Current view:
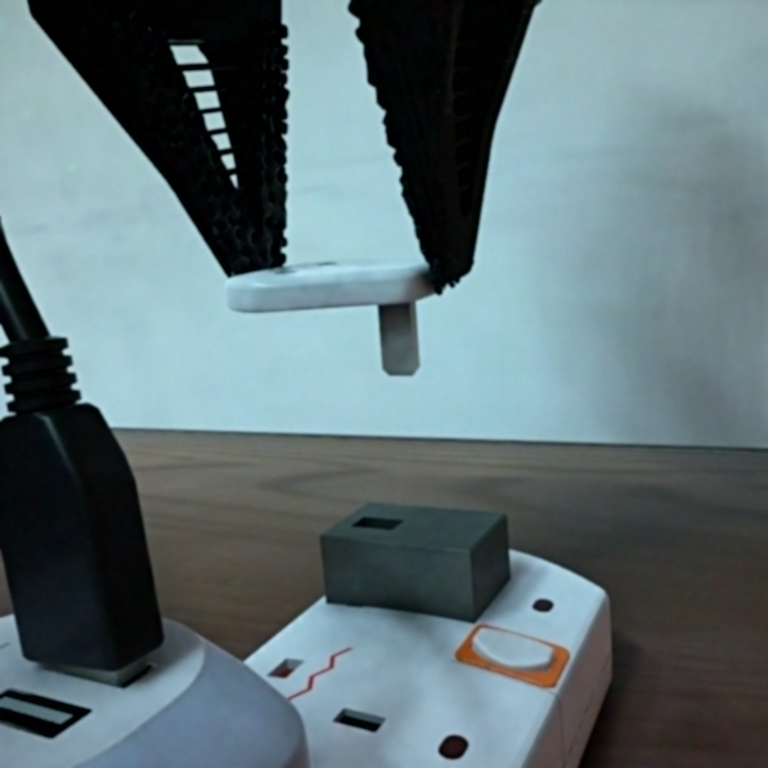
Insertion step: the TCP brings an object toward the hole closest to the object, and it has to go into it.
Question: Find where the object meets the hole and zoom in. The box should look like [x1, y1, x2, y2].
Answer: [210, 210, 630, 630]
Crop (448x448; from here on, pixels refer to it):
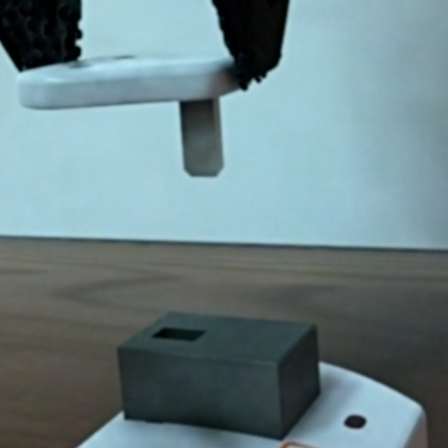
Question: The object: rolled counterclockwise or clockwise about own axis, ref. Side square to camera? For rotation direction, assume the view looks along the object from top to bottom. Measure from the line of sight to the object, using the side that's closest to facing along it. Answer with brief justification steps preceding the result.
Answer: Across its bottom, its midline runs from (188, 175) to (220, 176)
Square to the camera, that would run from (186, 177) to (222, 175)
So it's rolled about 24° clockwise
Answer: clockwise
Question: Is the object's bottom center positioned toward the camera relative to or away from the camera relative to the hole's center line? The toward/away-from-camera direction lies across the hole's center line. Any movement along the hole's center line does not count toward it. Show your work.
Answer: Bottom at (204, 176), hole at (178, 334)
Gap along the axis ≈ 33.8 mm
Pushed straight in, it lands at (216, 325)
Its miss has a component of 5.2 px away from the camera
Scale that way ≈ 1.49 px/mm
Offset = 5.2 / 1.49 = 3.5 mm
Answer: away
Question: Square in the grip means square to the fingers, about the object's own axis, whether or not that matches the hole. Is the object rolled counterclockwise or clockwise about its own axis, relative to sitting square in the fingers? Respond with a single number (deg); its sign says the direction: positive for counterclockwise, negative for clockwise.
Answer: 2
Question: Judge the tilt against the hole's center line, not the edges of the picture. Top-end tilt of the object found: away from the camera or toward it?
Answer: The top end is tilted 3° toward the camera.
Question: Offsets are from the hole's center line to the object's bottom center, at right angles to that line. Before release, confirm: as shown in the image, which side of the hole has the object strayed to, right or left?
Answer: Right
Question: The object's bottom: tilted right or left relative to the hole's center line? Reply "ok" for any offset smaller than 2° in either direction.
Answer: ok
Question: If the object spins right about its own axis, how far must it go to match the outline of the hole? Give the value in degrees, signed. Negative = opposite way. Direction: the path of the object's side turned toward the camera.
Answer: -3
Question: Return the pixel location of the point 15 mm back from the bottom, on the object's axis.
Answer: (199, 107)
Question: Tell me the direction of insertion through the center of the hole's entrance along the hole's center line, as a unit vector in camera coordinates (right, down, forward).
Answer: [0.08, 0.98, 0.16]
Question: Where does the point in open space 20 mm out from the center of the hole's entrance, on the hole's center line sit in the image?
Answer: (171, 245)
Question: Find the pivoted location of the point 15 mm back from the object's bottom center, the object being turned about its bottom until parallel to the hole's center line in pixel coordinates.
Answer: (198, 106)
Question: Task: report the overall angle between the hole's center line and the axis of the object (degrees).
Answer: 3°
